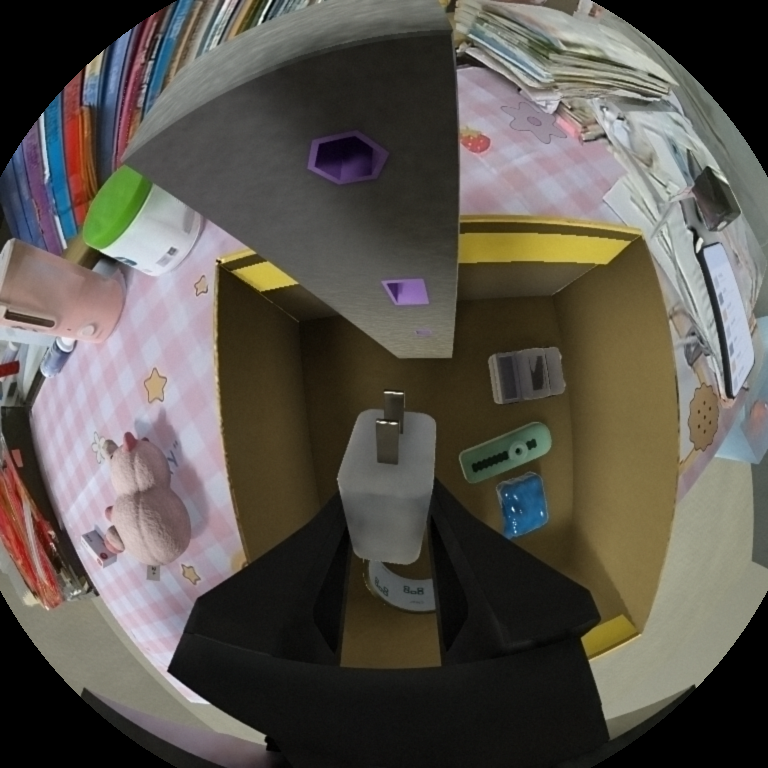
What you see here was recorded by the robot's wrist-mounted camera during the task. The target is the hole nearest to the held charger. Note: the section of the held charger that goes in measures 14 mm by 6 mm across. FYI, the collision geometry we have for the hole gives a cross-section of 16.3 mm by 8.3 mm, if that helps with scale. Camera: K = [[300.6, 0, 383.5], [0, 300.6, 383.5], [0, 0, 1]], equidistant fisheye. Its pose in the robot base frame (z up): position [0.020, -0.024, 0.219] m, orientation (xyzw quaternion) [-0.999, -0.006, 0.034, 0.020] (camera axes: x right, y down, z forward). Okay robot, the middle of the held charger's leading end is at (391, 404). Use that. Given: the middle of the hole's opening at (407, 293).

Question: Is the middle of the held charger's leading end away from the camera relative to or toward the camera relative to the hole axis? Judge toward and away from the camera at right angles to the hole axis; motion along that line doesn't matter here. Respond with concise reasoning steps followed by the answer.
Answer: Leading end at (391, 404), hole at (407, 293)
Gap along the axis ≈ 29.4 mm
Pushed straight in, it lands at (392, 296)
Its miss has a component of 3.3 px away from the camera
Scale that way ≈ 1.2 px/mm
Offset = 3.3 / 1.2 = 2.8 mm
Final answer: Away
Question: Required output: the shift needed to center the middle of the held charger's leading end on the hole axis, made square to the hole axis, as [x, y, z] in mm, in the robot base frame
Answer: [4.2, 0.0, 2.6]
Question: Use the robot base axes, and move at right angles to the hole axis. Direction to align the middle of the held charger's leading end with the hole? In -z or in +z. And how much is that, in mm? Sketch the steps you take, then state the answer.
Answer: Move right ≈ 4.2 mm, along [1.00, 0.00, -0.02]
Move away from the camera ≈ -2.7 mm, along [-0.02, 0.00, -1.00]
z: 4.2 × -0.02 + -2.7 × -1.0 = 2.6 mm
Final answer: +z, 2.6 mm
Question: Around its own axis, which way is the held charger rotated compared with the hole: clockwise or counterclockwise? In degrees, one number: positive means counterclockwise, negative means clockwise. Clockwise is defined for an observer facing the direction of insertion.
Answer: -3
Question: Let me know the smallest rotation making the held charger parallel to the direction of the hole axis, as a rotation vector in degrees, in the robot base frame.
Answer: [-37, 0, 1]
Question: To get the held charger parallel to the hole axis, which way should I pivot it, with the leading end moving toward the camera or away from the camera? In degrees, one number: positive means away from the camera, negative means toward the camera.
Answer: 37
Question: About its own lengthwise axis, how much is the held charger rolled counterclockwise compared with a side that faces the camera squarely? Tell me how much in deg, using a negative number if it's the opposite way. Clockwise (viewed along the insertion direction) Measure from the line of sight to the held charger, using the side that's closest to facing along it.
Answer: 8
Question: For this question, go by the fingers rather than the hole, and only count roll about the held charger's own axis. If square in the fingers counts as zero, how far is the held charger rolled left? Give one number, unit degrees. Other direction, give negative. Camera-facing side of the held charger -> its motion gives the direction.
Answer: 9
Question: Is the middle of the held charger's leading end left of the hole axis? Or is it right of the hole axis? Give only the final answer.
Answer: Left
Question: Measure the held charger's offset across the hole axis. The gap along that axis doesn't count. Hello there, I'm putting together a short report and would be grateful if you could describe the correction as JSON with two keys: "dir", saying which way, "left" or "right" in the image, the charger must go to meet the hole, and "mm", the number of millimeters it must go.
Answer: {"dir": "right", "mm": 4.2}
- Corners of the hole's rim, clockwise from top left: (386, 283), (420, 281), (425, 302), (397, 303)
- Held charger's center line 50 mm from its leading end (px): (390, 507)
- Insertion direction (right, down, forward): [0.01, -1.00, 0.04]
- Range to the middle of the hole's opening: 8.1 cm
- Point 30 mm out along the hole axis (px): (407, 407)
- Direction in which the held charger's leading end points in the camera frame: [-0.01, -0.82, -0.57]
